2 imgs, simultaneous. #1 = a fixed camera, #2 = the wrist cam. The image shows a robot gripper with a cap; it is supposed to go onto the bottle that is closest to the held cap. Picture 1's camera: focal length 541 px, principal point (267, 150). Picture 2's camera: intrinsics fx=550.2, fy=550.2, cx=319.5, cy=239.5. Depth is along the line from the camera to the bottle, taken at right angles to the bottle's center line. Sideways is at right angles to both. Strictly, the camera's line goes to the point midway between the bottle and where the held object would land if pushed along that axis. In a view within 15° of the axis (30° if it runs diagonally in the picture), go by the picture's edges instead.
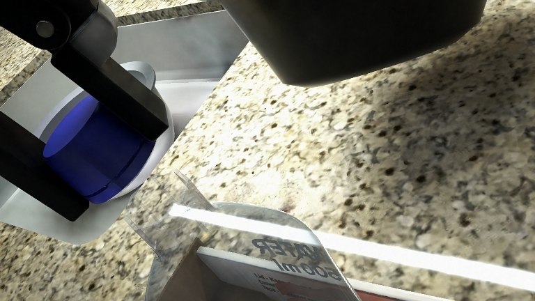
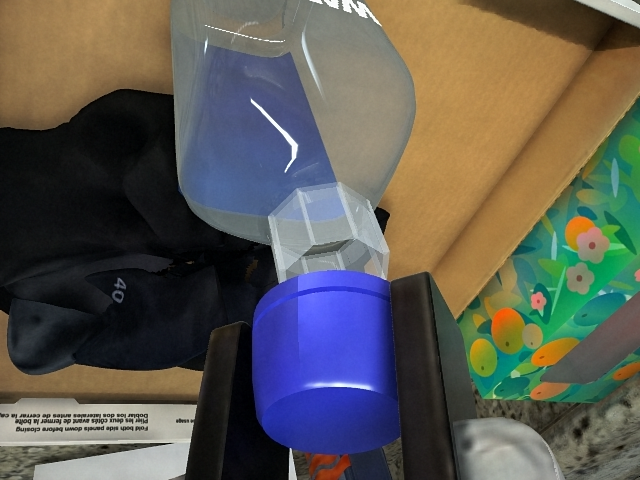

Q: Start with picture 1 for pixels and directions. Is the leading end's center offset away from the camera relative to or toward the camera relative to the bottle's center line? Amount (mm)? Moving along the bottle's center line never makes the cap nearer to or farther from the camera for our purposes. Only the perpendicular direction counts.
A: 5.1 mm away

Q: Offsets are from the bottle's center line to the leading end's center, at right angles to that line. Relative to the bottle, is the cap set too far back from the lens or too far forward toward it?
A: Too far back from the lens, 5.1 mm.

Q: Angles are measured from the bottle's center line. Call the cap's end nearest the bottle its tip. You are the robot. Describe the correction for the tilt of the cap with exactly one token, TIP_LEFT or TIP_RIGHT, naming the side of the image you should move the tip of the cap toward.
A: TIP_LEFT

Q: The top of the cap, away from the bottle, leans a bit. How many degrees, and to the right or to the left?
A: 9° to the left

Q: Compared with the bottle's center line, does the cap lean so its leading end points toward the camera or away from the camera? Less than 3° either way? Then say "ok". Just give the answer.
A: Toward

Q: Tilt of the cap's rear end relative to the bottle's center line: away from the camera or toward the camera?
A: Away

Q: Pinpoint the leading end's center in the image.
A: (125, 164)

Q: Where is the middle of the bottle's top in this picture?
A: (155, 198)

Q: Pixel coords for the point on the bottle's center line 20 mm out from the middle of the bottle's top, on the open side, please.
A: (118, 158)

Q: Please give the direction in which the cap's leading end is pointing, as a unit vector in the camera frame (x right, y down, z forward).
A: [0.63, 0.59, 0.51]

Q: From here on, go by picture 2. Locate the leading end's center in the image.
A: (334, 319)

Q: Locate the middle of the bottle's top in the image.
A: (334, 275)

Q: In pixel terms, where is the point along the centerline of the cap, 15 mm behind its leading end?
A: (335, 388)

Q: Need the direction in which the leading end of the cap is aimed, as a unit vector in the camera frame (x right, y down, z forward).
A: [0.00, -0.72, 0.69]

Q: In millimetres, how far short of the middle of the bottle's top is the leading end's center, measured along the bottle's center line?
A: 14.2 mm

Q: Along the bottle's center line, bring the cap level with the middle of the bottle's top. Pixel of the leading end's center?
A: (319, 266)

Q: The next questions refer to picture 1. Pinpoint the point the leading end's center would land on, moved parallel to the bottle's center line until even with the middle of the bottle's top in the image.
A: (150, 191)

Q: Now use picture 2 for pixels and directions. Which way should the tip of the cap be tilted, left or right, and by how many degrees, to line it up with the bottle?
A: Left, 12 degrees

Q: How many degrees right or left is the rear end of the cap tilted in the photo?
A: 12° left.
